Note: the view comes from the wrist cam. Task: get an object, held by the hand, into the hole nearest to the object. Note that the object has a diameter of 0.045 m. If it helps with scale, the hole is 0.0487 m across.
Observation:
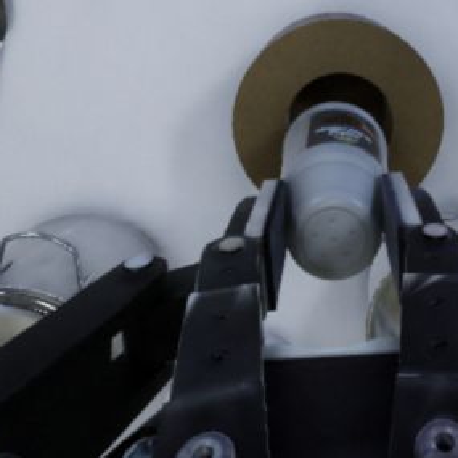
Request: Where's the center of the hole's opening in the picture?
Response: (339, 125)
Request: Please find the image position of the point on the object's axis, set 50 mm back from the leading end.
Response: (333, 204)
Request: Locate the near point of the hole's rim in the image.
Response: (332, 73)
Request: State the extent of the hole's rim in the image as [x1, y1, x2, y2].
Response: [286, 72, 392, 175]
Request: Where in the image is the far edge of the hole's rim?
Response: (347, 175)
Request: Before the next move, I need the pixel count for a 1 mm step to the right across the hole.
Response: 2.2
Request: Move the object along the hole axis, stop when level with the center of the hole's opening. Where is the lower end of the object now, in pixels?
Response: (334, 143)
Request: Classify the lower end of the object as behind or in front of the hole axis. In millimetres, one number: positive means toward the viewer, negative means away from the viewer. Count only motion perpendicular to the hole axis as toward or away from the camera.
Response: -8
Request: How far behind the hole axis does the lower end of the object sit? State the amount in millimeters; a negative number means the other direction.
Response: 8
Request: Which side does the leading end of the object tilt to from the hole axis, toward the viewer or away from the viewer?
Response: Away
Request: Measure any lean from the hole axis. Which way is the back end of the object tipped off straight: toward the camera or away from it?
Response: The back end is tipped toward the camera.
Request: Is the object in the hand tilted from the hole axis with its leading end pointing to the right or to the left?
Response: Right
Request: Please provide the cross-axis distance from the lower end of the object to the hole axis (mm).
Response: 9 mm
